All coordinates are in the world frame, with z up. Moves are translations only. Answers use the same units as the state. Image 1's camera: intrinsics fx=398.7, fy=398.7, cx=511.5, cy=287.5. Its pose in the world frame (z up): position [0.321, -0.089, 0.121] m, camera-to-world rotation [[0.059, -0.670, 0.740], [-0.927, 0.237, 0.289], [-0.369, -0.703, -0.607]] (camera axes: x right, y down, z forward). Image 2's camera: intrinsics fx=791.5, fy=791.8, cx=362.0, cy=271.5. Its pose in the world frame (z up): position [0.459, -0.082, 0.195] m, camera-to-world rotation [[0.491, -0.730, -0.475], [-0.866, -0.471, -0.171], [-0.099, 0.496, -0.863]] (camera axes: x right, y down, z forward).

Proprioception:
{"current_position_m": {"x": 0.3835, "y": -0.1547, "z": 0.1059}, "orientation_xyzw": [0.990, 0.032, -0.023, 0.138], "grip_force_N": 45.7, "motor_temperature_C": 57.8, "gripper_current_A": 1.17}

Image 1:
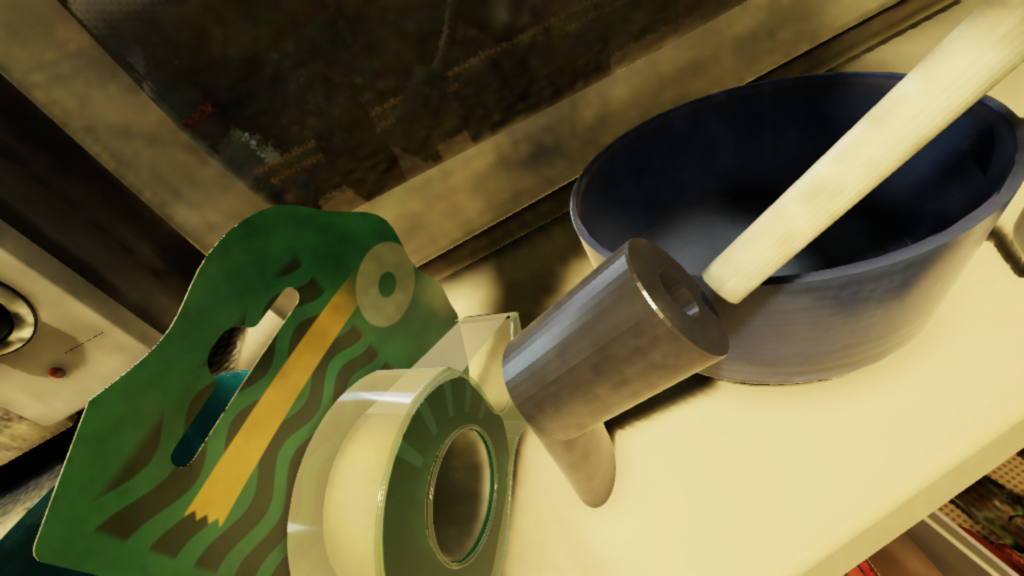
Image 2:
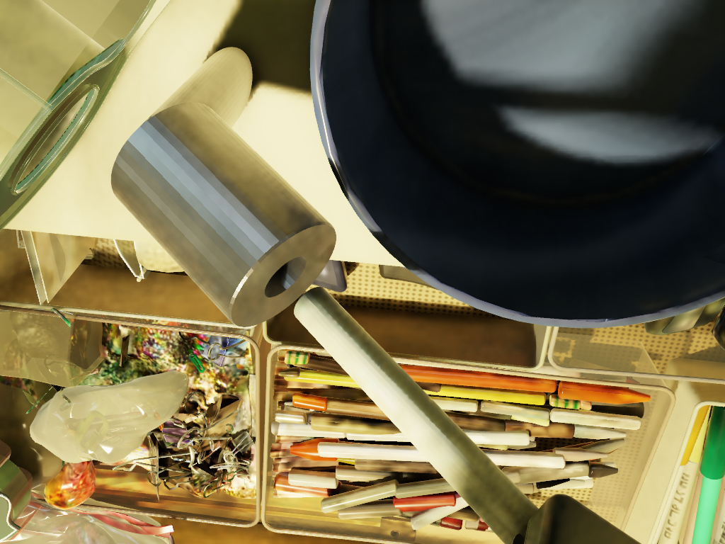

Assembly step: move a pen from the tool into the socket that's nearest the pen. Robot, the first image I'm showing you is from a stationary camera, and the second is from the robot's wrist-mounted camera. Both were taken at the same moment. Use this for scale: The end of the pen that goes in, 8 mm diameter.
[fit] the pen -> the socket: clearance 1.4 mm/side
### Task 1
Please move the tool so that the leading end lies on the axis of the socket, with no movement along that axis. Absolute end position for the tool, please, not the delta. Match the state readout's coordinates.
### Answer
{"x": 0.3854, "y": -0.1533, "z": 0.1081}

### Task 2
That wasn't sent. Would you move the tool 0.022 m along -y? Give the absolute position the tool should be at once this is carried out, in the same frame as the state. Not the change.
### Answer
{"x": 0.3835, "y": -0.1767, "z": 0.1059}
